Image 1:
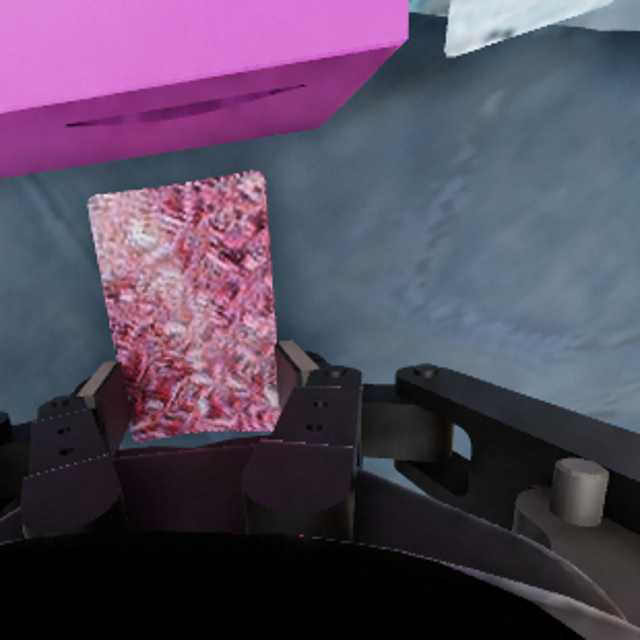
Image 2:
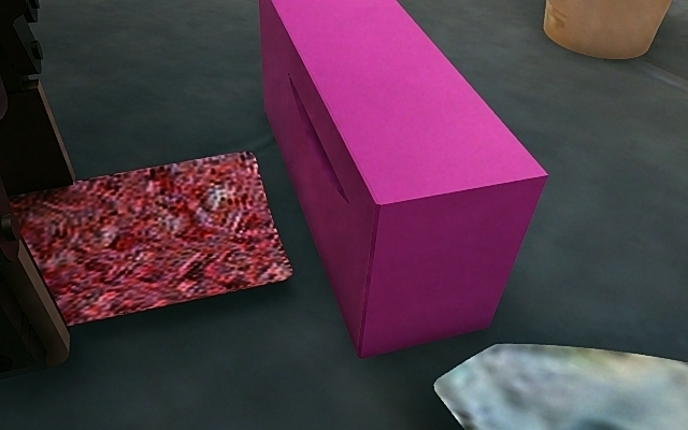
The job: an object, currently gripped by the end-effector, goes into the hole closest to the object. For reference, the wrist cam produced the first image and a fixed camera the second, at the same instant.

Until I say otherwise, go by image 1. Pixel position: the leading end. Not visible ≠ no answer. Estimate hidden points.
(173, 183)

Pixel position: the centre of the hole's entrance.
(179, 112)

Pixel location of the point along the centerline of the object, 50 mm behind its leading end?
(193, 337)

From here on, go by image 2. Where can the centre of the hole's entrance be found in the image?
(314, 141)

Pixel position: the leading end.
(272, 213)

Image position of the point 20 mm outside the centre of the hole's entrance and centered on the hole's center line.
(237, 152)

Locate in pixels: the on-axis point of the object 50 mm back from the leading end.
(93, 248)

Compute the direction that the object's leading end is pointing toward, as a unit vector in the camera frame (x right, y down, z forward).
[0.95, -0.19, 0.25]

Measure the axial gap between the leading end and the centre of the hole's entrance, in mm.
11 mm

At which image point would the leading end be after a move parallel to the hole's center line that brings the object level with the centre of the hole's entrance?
(308, 207)

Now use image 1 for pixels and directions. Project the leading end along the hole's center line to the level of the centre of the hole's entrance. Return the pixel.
(168, 145)

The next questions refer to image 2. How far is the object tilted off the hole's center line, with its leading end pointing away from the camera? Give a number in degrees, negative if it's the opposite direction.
0

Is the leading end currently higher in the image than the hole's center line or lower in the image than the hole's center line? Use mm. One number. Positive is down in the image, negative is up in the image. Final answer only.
+18

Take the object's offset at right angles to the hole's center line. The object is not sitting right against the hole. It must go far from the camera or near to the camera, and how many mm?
Near to the camera, by 22 mm.

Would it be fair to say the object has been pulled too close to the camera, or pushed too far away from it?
pushed

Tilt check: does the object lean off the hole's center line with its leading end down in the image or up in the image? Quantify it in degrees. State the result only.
up, 1°

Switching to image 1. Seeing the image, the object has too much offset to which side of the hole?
The left

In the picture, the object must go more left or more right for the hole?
More right
